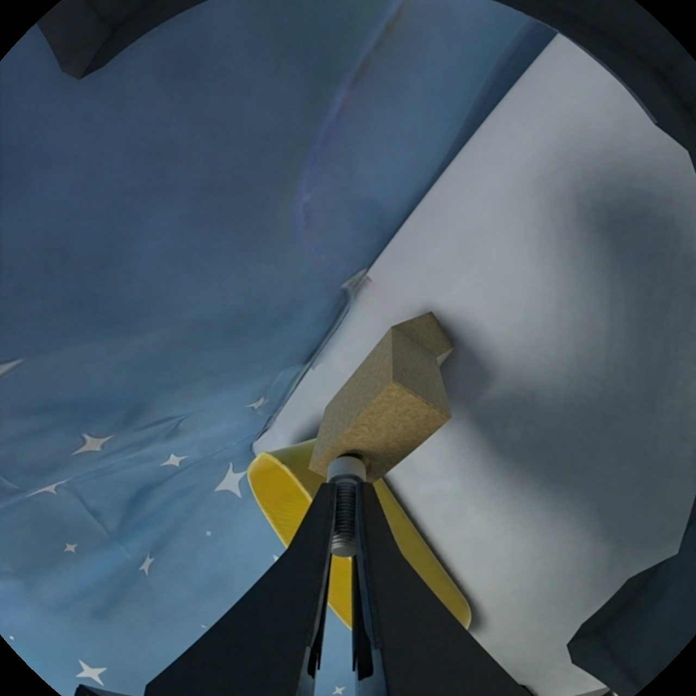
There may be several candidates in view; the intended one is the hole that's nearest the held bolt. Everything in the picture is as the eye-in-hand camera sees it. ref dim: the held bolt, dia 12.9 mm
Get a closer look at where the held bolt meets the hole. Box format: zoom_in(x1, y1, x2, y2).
zoom_in(280, 410, 460, 590)
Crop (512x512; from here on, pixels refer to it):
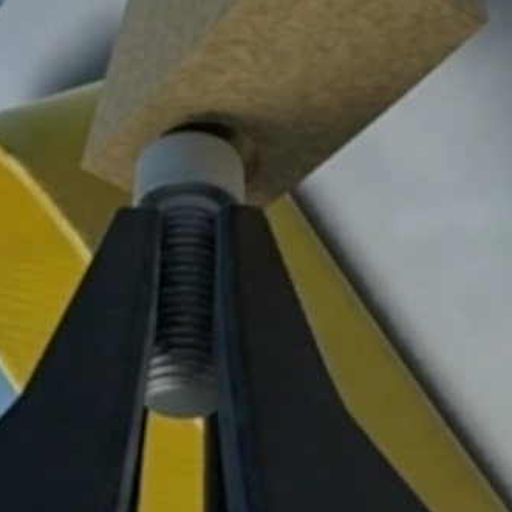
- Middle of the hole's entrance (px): (207, 158)
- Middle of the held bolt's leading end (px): (189, 164)
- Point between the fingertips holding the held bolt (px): (187, 235)
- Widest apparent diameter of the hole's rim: 109 px
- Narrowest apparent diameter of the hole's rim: 70 px
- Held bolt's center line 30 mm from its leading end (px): (182, 381)
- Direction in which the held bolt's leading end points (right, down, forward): [0.02, -0.46, 0.89]
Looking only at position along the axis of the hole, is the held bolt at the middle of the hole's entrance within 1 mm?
No
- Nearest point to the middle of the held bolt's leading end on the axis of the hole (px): (204, 180)
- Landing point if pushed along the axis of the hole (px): (193, 142)
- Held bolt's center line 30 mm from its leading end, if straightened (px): (155, 379)
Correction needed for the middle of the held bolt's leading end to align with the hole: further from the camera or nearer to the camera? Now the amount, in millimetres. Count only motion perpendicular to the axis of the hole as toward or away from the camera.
Further, 2.8 mm
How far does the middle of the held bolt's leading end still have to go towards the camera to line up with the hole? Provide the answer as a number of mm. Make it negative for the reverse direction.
-2.8
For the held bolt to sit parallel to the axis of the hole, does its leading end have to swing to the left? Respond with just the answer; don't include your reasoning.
No
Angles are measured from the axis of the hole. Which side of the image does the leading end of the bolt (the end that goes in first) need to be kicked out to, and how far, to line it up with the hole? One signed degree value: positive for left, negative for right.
-5°
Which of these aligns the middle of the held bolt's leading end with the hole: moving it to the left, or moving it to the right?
Right
